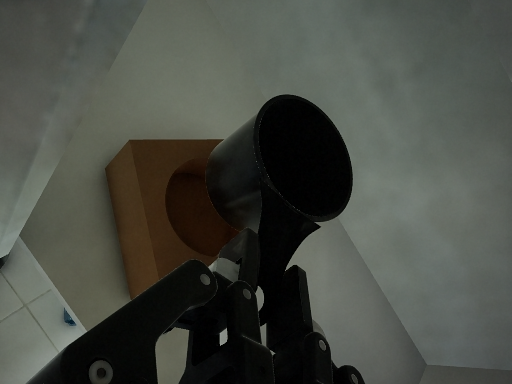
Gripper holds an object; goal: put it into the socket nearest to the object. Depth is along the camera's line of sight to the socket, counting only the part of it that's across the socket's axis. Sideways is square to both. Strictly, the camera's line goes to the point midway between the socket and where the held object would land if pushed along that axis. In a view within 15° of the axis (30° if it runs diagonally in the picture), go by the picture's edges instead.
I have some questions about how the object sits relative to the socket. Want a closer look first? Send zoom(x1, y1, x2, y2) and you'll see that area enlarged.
zoom(110, 50, 360, 300)
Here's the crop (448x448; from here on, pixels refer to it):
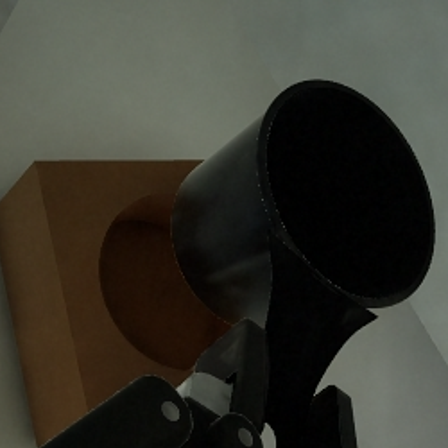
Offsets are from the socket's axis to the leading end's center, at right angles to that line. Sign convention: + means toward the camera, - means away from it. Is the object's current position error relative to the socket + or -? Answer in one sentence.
The error is -.
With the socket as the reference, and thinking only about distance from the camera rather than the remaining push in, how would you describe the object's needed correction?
Closer to the camera
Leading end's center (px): [246, 244]
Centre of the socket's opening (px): [185, 278]
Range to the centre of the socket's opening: 26.9 cm
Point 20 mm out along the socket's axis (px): [211, 265]
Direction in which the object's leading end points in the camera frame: [-0.59, 0.28, 0.75]
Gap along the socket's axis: 25 mm
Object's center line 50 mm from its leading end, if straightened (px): [333, 199]
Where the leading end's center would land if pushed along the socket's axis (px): [211, 262]
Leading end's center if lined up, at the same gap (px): [219, 261]
